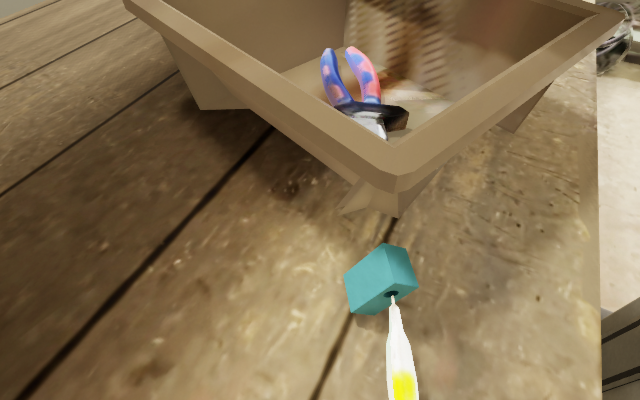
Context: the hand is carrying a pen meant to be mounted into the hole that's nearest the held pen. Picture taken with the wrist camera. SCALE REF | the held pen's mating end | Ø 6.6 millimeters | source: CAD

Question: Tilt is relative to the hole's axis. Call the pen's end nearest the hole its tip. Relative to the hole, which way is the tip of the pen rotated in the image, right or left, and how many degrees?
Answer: Right, 9.2 degrees
